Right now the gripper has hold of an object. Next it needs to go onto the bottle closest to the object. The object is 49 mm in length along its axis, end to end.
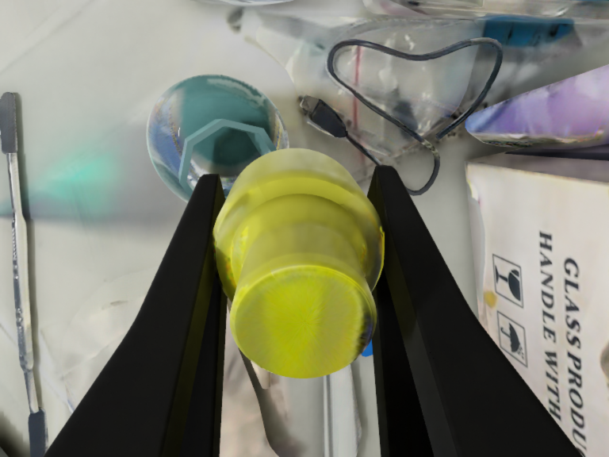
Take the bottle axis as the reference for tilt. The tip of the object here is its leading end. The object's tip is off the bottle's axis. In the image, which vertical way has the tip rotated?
Up
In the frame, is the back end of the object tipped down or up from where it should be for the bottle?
down
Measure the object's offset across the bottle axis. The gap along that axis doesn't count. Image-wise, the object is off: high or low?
Low
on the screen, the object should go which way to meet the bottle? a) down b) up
b
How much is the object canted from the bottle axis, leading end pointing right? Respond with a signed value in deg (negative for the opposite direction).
12
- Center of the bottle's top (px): [233, 173]
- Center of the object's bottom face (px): [295, 218]
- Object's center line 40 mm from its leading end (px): [301, 296]
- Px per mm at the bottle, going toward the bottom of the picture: 4.5
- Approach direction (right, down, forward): [-0.24, -0.20, 0.95]
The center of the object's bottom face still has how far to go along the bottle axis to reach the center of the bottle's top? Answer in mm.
Hard to tell when looking along the axis: probably 12 to 25 mm. A look from the side would help.
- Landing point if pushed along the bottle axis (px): [281, 207]
